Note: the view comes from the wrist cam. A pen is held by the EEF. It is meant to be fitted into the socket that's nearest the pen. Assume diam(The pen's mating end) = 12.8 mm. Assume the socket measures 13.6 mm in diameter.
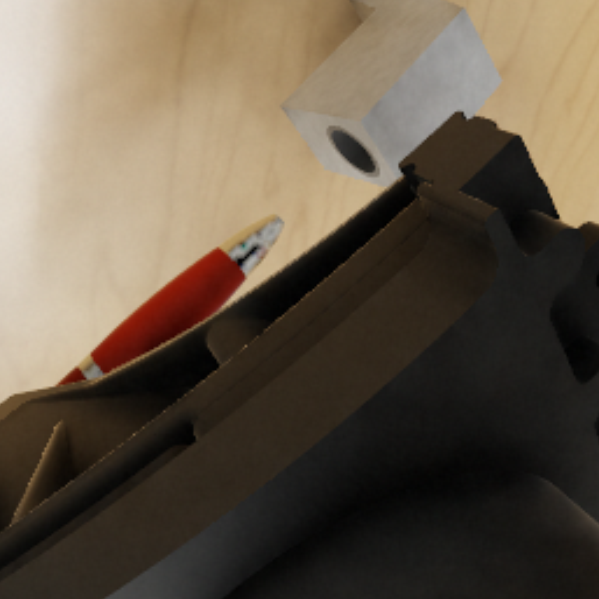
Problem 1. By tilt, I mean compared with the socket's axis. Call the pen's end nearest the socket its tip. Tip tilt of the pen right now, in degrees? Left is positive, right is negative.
-3.6°
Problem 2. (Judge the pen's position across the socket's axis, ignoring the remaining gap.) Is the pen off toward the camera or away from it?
away
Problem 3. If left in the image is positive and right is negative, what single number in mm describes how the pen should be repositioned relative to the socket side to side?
-2 mm
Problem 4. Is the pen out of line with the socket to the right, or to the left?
left
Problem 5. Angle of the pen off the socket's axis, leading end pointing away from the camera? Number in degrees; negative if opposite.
-1.4
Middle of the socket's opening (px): (353, 152)
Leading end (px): (279, 219)
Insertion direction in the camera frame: [0.71, -0.69, 0.17]
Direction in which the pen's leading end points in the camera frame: [0.75, -0.65, 0.14]
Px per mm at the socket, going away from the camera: 1.5
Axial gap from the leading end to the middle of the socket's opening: 23 mm
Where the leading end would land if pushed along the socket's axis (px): (344, 151)
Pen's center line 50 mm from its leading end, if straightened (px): (126, 373)
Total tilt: 3.9°
